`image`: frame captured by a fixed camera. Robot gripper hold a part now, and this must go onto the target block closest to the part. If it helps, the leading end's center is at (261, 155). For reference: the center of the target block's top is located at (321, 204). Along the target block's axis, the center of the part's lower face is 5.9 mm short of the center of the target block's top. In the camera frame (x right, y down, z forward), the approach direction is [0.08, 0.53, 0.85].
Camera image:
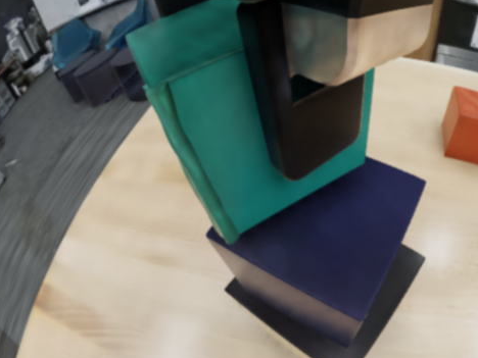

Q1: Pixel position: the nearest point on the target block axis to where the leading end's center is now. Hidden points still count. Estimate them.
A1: (321, 192)
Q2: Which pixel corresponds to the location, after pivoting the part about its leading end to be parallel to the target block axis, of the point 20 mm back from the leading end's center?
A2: (248, 101)
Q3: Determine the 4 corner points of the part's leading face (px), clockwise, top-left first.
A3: (174, 151), (285, 96), (367, 165), (226, 247)
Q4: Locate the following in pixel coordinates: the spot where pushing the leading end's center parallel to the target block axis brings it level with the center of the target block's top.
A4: (264, 168)
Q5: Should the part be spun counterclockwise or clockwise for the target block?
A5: Counterclockwise
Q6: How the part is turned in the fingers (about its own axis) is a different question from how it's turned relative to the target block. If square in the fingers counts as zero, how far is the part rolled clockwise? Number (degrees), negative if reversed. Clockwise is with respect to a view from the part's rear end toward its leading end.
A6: 5.4
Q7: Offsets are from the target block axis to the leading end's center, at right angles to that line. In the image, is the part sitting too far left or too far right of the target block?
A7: Left
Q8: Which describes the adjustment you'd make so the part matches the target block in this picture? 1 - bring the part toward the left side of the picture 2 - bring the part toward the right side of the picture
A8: 2
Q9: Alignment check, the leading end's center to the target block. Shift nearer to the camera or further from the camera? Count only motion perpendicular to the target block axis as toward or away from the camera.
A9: nearer
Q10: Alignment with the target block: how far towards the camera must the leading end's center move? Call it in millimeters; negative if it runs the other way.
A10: 17.8
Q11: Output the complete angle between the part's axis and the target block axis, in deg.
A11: 0.4 degrees
